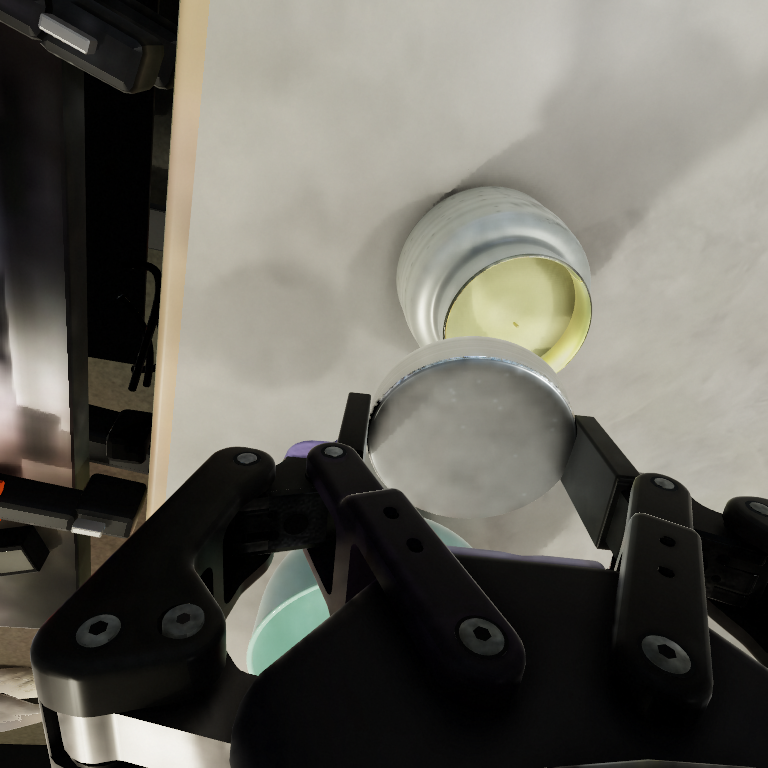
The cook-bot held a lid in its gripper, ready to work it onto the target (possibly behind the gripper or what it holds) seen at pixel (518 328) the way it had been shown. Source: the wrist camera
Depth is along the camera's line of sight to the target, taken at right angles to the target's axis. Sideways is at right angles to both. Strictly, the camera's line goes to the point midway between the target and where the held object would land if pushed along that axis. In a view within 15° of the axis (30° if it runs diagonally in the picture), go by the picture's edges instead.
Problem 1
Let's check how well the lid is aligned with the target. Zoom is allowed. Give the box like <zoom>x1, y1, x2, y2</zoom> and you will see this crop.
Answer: <zoom>200, 150, 670, 620</zoom>
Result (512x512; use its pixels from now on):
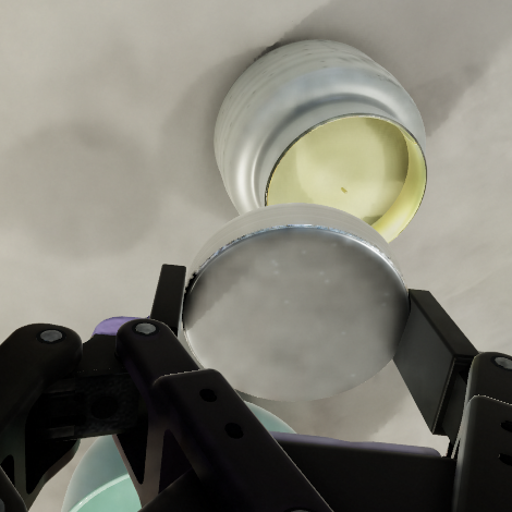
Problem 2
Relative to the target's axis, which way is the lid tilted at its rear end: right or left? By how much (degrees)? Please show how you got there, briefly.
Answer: Leading end at (291, 296)
10 mm back along its center line: (293, 318)
If it were straight, that would be at (299, 317)
The difference has a component of 5.4 px left
At about 3.52 px/mm, that's 5.4 / 3.52 = 1.5 mm
Its rear end leans asin(1.5 / 10) = 9° that way, so its leading end points right
Answer: 9° left
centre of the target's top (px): (346, 194)
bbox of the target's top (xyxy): [265, 113, 427, 263]
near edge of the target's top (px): (313, 125)
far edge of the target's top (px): (374, 253)
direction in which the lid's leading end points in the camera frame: [0.07, -0.55, 0.83]
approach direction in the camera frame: [-0.10, -0.54, 0.84]
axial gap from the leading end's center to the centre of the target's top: 43.1 mm
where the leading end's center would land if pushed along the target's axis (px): (263, 225)
